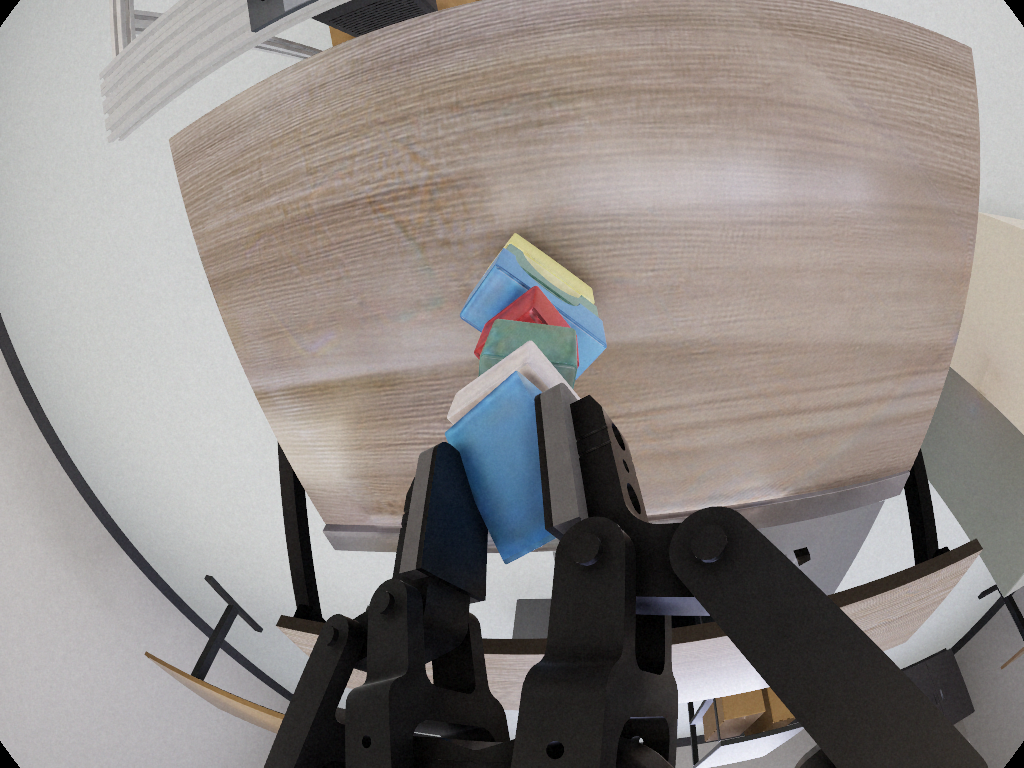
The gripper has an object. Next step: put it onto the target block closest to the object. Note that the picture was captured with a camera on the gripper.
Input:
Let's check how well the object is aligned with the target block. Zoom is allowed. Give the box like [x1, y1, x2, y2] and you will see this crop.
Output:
[340, 340, 630, 630]
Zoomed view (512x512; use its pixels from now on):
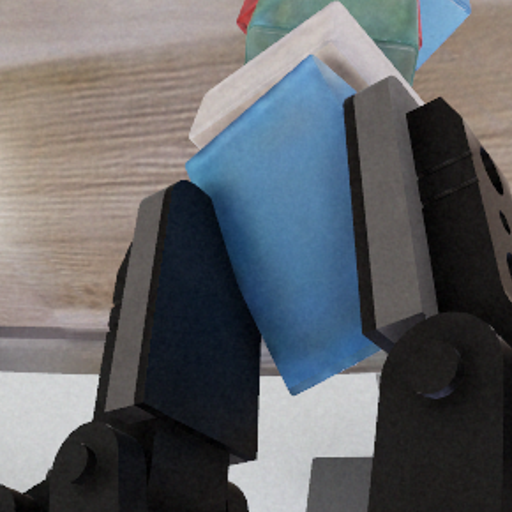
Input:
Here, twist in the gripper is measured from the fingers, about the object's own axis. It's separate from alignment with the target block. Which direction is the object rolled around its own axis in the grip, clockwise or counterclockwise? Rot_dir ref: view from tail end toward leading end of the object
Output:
Counterclockwise
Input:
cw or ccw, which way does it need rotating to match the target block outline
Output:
cw
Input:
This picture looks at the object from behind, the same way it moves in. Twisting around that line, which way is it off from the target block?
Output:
Counterclockwise.
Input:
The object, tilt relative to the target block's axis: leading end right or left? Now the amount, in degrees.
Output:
0°
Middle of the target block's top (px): [313, 154]
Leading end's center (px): [312, 166]
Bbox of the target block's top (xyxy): [182, 37, 445, 249]
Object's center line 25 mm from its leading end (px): [295, 282]
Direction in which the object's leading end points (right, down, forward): [0.10, -0.51, 0.86]
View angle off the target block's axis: 37°
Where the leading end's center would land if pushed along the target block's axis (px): [314, 153]
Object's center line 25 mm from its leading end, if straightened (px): [294, 281]
